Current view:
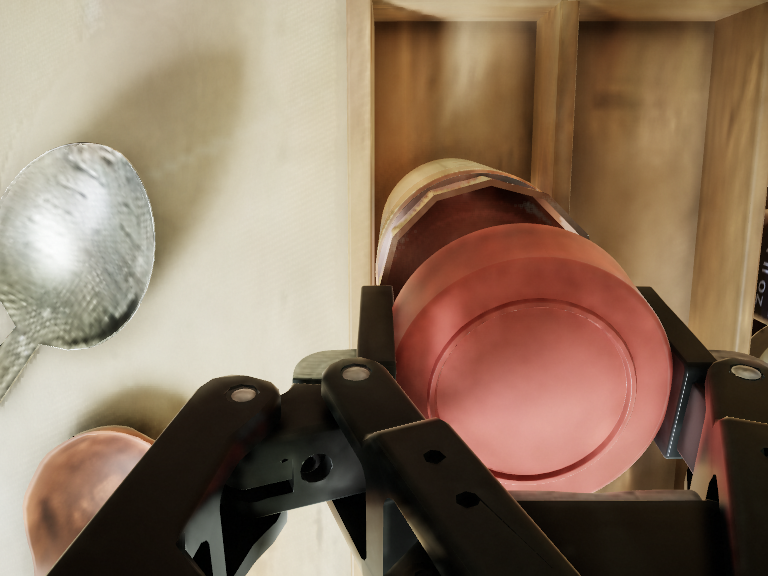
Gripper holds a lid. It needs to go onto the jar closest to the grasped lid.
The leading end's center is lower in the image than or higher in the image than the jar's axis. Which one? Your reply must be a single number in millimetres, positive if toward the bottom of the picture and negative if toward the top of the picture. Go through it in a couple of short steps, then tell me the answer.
Leading end at [513, 348], jar at [489, 291]
Gap along the axis ≈ 8.8 mm
Pushed straight on, it lands at [507, 338]
Its miss has a component of 46.8 px toward the bottom of the picture
Scale that way ≈ 4.3 px/mm
Offset = 46.8 / 4.3 = 10.9 mm
Answer: +10.9
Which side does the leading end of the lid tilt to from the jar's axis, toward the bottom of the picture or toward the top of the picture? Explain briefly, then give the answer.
Leading end at [513, 348]
20 mm back along its center line: [532, 395]
If it were straight, that would be at [531, 378]
The difference has a component of 17.4 px toward the bottom of the picture
At about 5.04 px/mm, that's 17.4 / 5.04 = 3.5 mm
Its back end leans asin(3.5 / 20) = 10° that way, so its leading end points toward the top of the picture
Answer: Up
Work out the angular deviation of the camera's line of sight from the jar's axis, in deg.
14
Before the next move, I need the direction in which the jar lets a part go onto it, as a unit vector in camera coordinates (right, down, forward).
[0.01, -0.20, 0.98]
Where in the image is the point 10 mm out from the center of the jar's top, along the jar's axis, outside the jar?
[495, 300]
